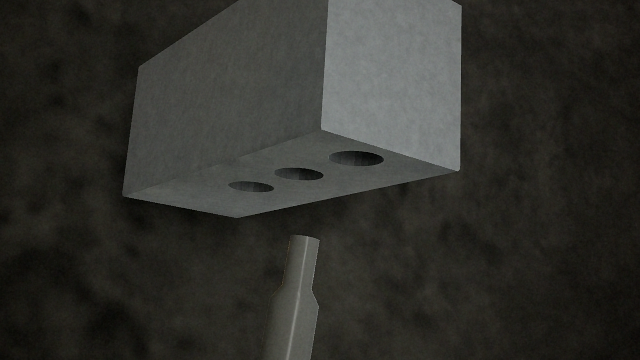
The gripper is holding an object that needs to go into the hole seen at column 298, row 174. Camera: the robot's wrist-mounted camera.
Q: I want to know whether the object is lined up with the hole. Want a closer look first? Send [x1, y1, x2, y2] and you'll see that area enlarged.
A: [120, 40, 440, 360]
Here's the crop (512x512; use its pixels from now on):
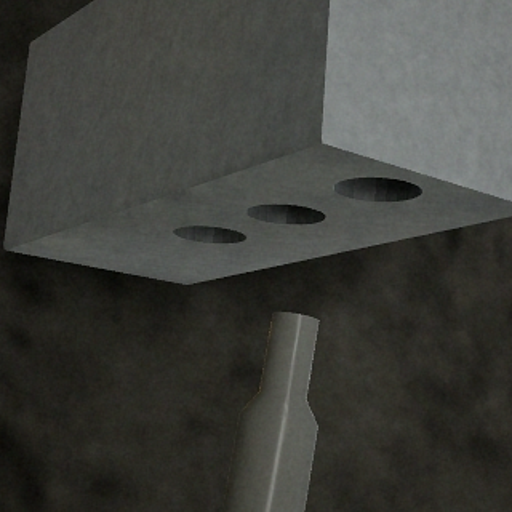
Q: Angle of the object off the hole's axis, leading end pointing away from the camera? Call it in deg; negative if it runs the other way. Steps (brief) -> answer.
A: If it were straight, the object would be seen about 81° from end-on
It's seen about 82° from end-on
Its back end leans 82 - 81 = 1° away from the camera, so its leading end points towards the camera
Final answer: -1
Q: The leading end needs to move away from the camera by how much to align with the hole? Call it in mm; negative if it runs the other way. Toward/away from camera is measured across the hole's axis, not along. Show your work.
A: Leading end at (295, 316), hole at (285, 214)
Gap along the axis ≈ 15.3 mm
Pushed straight in, it lands at (303, 201)
Its miss has a component of 14.6 px towards the camera
Scale that way ≈ 1.89 px/mm
Offset = 14.6 / 1.89 = 7.7 mm
Final answer: 7.7
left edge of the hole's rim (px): (245, 212)
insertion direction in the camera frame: [0.06, -0.97, 0.24]
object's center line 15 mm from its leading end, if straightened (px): (288, 436)
